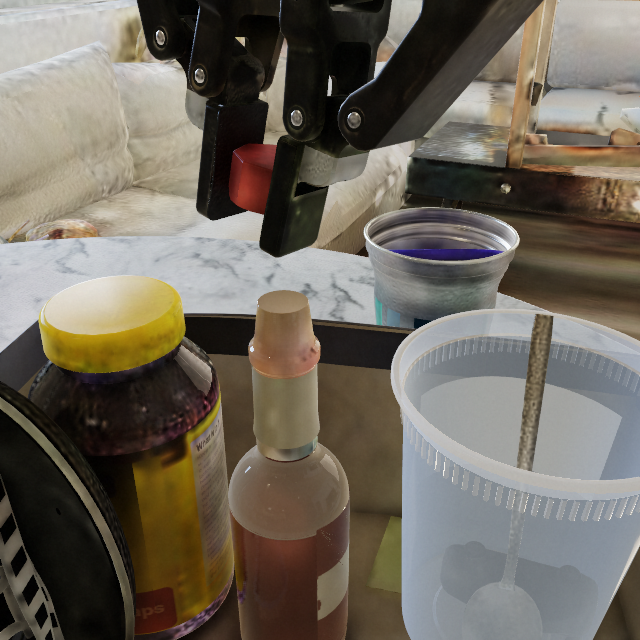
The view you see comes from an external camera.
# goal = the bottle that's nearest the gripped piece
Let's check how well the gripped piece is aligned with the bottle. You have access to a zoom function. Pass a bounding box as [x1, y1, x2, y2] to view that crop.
[140, 130, 360, 350]
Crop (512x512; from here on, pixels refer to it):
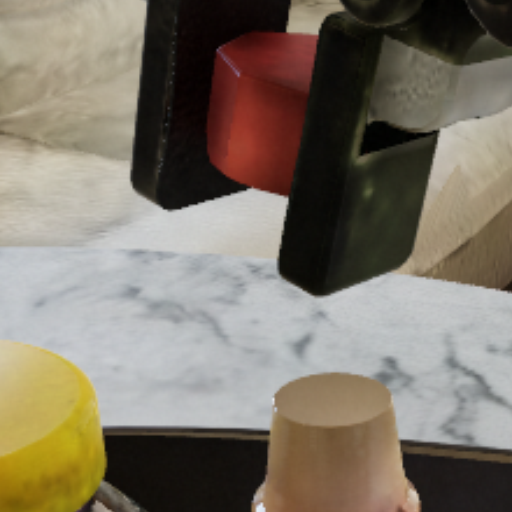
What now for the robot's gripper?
Swing the gripped piece's tail end 11 degrees to the left and 4 degrees away from the viewer, pivoting on its lower end. Shift the gripped piece 4 mm to the right. Then push it straight on.
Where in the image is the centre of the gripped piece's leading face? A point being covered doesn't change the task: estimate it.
(294, 162)
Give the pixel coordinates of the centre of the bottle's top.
(332, 398)
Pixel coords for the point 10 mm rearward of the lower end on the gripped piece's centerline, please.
(305, 94)
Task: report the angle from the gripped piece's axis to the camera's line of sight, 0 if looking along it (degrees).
67 degrees
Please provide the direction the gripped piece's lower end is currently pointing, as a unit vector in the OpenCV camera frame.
[-0.19, 0.83, 0.52]
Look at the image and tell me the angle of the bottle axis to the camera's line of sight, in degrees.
63 degrees
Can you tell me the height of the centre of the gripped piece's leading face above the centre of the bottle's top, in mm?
37 mm
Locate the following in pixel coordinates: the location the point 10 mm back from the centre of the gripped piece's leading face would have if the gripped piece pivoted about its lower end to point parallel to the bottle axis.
(292, 92)
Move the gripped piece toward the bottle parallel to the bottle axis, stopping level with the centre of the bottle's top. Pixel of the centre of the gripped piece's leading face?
(304, 399)
